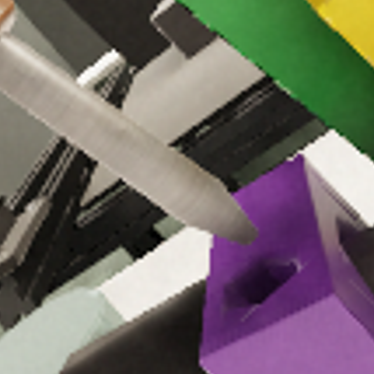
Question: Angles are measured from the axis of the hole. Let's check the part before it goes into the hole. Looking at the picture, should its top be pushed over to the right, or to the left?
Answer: Right
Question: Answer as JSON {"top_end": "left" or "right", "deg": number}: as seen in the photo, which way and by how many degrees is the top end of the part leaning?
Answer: {"top_end": "left", "deg": 14}
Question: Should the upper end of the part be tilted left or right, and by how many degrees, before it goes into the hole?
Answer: Right, 14 degrees
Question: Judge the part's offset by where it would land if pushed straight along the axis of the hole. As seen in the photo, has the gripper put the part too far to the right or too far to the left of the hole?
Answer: It has put it too far to the right.
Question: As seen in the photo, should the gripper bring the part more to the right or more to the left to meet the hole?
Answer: It should bring it more to the left.
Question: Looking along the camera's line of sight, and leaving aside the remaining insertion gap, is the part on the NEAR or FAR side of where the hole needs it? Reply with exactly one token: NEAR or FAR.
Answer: FAR
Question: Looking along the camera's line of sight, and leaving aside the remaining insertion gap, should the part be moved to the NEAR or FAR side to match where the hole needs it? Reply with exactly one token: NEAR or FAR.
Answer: NEAR
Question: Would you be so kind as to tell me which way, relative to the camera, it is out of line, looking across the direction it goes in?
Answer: Away from the camera
